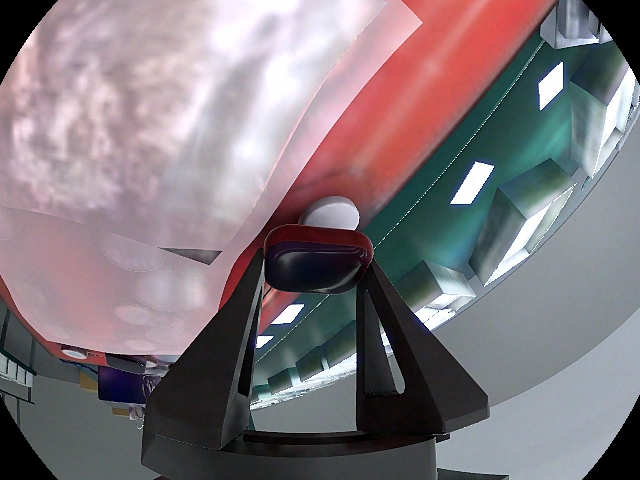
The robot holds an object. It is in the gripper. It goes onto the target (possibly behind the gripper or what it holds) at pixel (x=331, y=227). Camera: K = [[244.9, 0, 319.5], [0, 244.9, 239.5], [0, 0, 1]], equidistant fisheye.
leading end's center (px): (315, 252)
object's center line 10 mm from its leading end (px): (315, 271)
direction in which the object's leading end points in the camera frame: [-0.04, -0.77, 0.64]
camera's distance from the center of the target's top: 11.6 cm
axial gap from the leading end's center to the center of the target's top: 11.5 mm
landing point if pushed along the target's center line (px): (308, 233)

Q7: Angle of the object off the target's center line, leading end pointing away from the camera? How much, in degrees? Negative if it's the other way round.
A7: 5

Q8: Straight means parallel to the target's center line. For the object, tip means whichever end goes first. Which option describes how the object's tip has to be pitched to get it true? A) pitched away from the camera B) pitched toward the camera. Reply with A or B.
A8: B

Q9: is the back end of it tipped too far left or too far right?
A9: left

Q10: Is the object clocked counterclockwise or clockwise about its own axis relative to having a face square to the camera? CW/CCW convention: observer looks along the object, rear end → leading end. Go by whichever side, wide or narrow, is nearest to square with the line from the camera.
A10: clockwise
